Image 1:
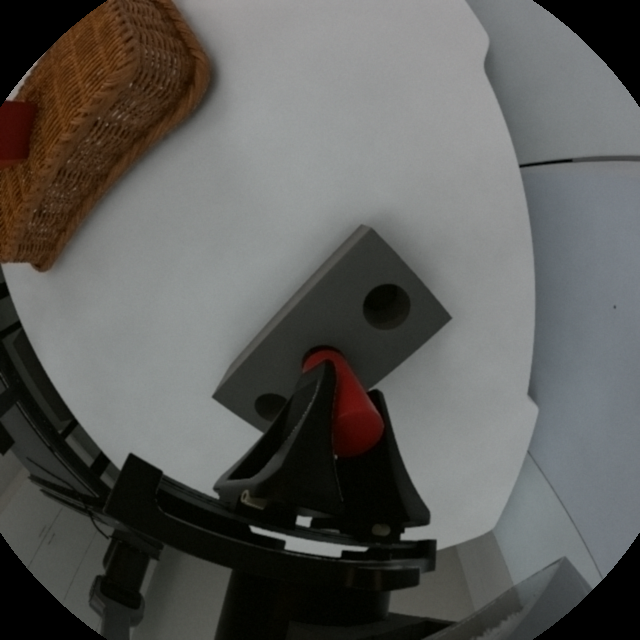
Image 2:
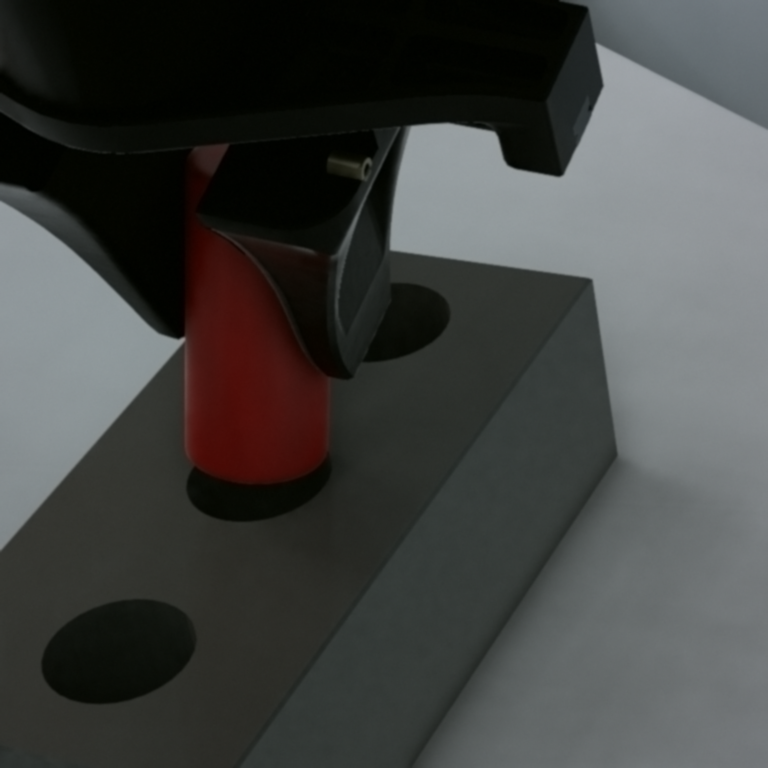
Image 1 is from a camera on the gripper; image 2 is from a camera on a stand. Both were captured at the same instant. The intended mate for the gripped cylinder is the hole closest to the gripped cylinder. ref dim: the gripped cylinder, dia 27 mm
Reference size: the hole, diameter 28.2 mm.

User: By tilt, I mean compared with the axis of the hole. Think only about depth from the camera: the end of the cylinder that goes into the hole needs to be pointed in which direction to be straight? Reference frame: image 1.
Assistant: Toward the camera

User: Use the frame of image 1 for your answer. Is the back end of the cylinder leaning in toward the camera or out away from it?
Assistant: toward

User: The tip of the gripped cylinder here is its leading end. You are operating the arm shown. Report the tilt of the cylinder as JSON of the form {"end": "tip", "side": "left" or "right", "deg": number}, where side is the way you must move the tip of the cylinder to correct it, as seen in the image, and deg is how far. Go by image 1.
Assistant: {"end": "tip", "side": "right", "deg": 13}

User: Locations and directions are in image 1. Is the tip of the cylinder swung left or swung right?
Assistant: It's swung left.
